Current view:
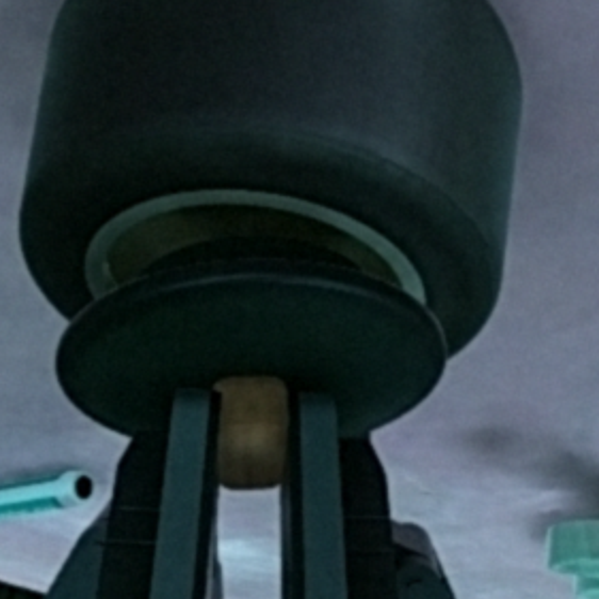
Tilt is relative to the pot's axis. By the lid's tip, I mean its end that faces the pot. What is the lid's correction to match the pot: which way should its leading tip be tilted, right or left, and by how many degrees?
Right, 8.7 degrees

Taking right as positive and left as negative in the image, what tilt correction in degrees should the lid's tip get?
8.7°

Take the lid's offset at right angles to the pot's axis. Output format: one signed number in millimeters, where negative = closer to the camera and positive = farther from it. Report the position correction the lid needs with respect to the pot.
6.1

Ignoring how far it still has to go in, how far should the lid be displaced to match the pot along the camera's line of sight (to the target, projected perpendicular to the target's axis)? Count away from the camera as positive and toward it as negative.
+6.1 mm
